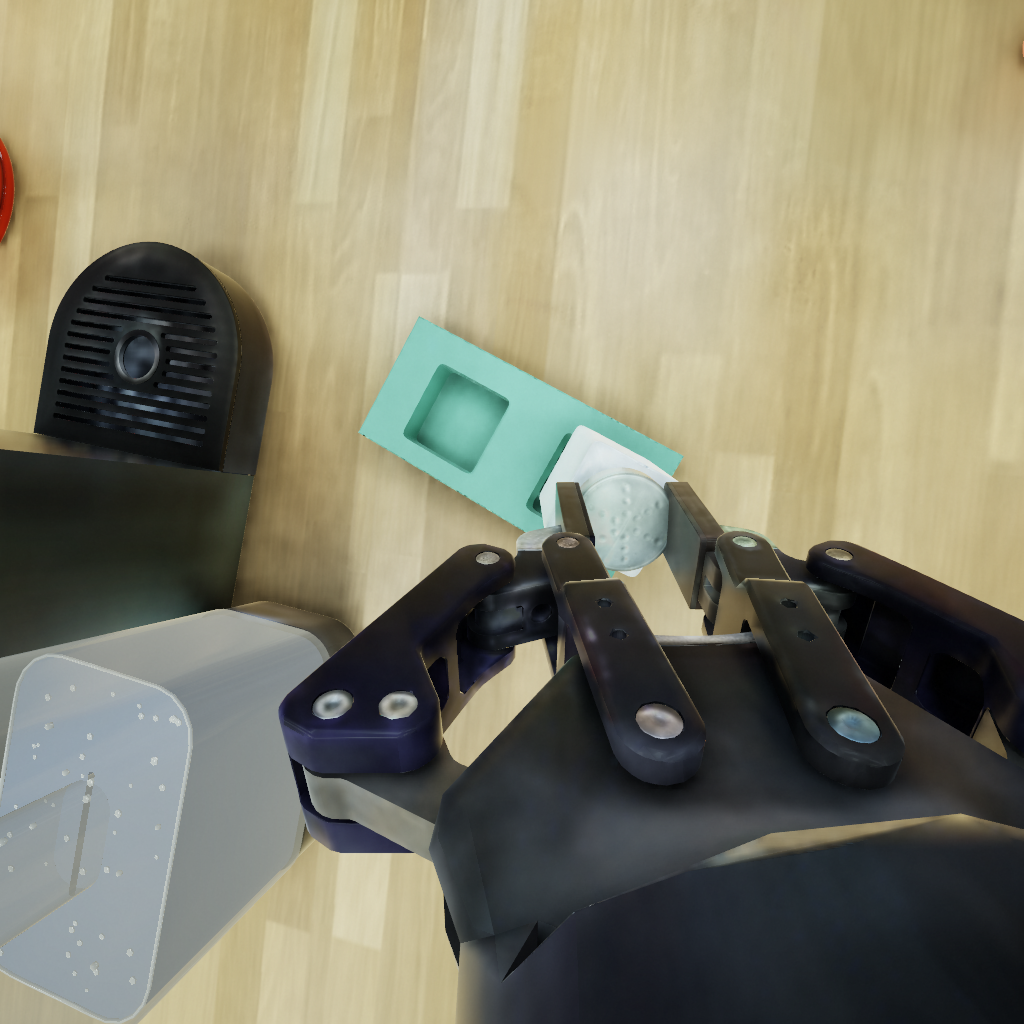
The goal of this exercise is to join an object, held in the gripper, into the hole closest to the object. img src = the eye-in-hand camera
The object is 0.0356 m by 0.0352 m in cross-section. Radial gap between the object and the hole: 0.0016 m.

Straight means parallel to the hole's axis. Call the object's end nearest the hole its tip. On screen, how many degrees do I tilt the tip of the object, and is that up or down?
15°, down
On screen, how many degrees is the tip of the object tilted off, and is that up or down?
15°, up
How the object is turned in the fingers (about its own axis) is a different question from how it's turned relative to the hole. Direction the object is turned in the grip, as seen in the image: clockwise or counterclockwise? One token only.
clockwise
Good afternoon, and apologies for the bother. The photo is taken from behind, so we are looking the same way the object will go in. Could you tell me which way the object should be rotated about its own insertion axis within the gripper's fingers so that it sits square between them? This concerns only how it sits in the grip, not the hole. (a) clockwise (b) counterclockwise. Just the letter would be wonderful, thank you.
b
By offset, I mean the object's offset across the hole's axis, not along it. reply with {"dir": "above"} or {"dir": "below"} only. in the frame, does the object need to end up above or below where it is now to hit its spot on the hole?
{"dir": "below"}
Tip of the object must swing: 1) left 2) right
2
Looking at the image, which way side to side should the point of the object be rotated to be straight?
Right
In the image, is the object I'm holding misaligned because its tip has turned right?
No
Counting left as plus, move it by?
5.7 mm
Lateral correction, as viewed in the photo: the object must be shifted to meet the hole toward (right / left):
Left
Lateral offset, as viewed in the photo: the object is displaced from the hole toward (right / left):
Right
